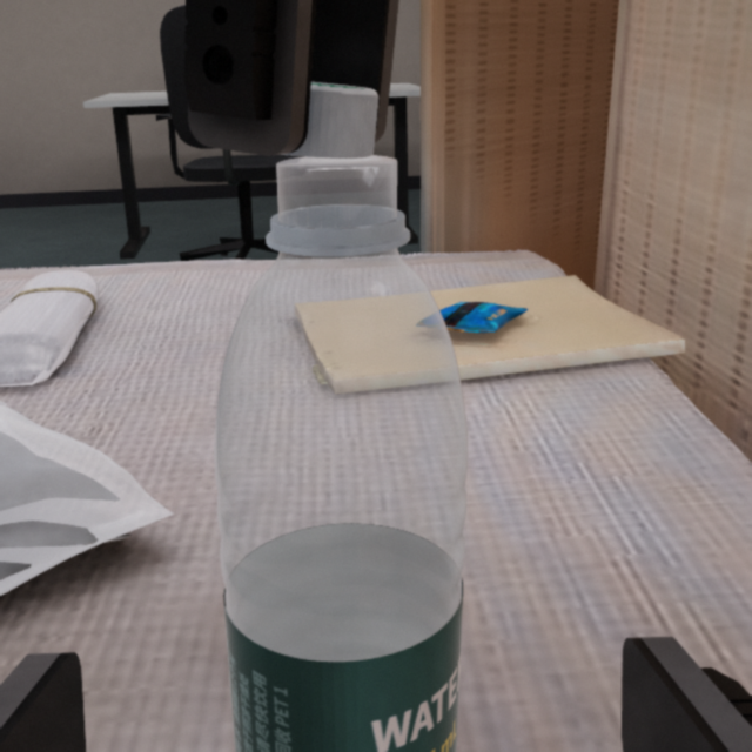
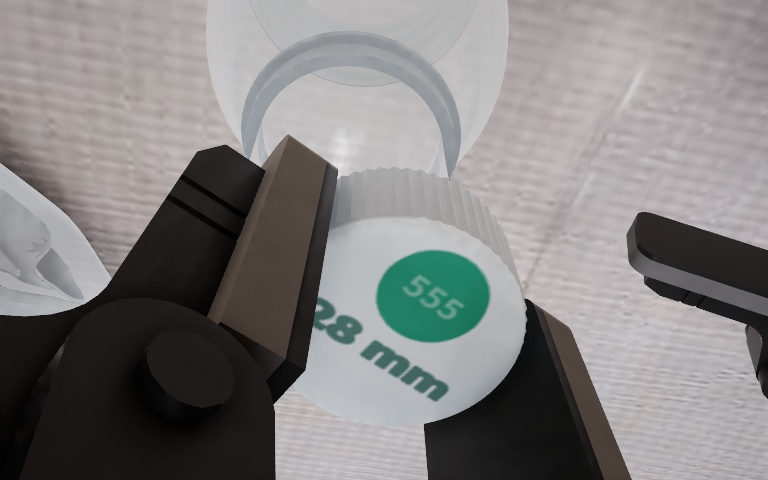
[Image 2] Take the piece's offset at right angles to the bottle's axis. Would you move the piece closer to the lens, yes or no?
Yes
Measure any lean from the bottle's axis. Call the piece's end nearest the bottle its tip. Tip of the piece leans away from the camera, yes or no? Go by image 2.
Yes
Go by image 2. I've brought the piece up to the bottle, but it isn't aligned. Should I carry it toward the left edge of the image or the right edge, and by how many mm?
The left edge, 6 mm
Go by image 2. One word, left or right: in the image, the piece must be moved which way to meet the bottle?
left
